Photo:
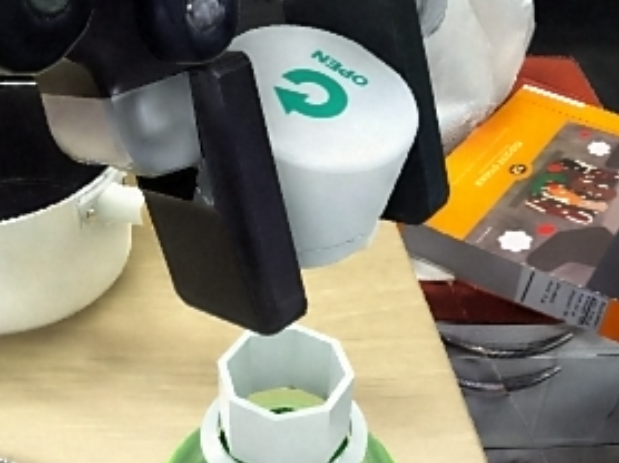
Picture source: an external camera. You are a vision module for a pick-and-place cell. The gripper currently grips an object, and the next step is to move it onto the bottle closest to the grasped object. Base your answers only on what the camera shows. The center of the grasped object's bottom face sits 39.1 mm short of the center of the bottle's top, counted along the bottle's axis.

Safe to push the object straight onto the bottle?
No. Tilt the object's top 12° to the left and 12° away from the viewer, pivoting on its leading end. Then guide it straight on.
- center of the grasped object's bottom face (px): (283, 191)
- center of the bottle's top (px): (284, 369)
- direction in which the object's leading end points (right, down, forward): [-0.21, 0.77, 0.60]
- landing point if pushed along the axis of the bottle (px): (280, 368)
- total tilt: 18°
